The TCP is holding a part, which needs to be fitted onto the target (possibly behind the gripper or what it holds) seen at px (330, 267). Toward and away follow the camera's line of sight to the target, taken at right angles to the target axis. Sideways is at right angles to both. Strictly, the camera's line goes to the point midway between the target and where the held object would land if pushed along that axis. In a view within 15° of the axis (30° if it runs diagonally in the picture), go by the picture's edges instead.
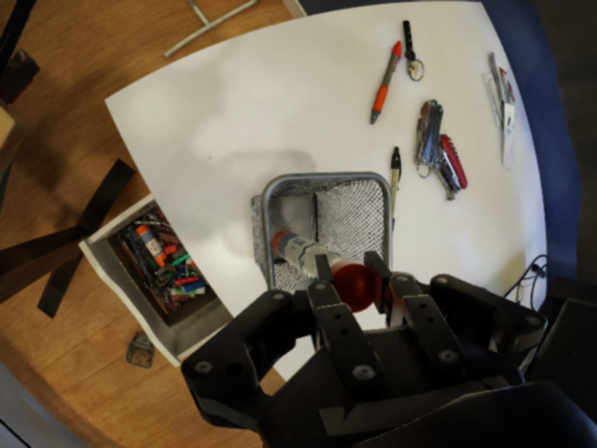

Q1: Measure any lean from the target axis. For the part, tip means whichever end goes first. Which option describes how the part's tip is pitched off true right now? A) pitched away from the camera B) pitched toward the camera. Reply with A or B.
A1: A

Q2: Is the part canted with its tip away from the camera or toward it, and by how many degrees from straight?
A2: Tip away from the camera, 23.3°

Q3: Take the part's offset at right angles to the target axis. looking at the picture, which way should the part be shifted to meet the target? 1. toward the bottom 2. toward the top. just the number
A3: 2

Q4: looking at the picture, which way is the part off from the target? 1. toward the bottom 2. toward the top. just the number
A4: 1

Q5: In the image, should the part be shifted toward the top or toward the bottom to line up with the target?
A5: Toward the top

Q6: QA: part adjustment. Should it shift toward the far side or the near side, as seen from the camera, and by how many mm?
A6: Far side, 3.5 mm

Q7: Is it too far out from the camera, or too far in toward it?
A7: Too far in toward the camera, 3.5 mm.

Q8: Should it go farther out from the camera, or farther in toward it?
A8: Farther out from the camera, 3.5 mm.
